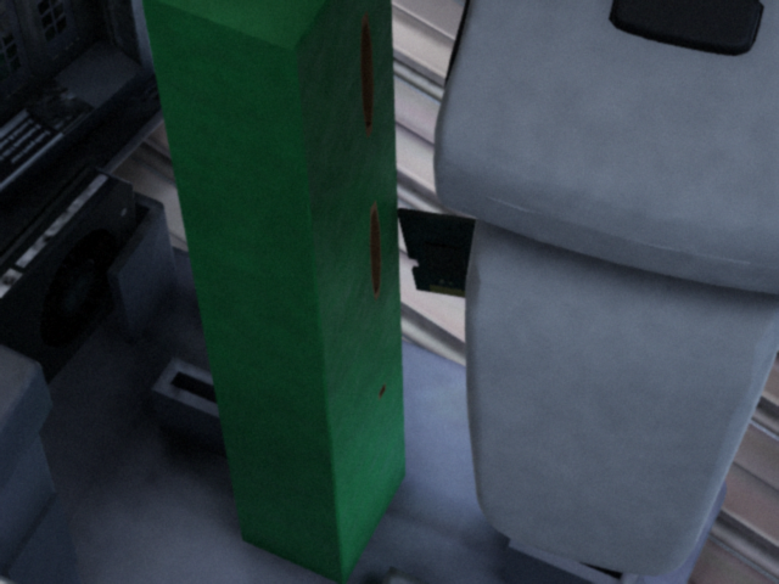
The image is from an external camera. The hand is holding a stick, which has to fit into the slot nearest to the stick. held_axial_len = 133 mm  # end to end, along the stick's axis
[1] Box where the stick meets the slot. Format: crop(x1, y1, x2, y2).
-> crop(340, 140, 520, 320)
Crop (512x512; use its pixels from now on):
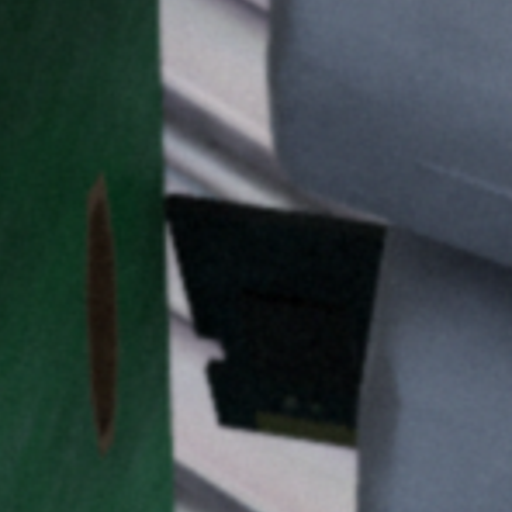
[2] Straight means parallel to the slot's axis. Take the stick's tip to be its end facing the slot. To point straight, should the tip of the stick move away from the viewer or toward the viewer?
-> toward
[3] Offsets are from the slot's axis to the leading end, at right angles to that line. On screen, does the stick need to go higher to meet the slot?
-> No
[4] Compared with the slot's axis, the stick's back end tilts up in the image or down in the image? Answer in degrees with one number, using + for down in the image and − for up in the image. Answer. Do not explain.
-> -11
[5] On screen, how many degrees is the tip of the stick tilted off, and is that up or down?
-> 11°, down
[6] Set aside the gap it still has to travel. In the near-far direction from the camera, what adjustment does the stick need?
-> Move it nearer the camera.
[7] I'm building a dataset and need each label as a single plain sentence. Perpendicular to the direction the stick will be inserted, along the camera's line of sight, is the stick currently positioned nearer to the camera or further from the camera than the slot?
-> It is positioned further from the camera.
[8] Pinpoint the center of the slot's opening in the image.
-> (102, 320)
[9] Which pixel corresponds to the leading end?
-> (193, 312)
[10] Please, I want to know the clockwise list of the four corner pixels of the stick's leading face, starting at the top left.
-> (167, 194), (223, 410), (217, 424), (161, 208)
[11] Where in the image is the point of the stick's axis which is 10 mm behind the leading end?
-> (305, 331)
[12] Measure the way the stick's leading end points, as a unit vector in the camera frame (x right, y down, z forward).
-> [-0.93, -0.16, 0.32]
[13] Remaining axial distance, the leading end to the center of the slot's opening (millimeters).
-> 3 mm
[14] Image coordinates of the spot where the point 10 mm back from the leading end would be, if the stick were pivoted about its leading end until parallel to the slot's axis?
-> (300, 355)
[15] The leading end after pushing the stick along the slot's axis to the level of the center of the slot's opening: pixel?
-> (161, 299)
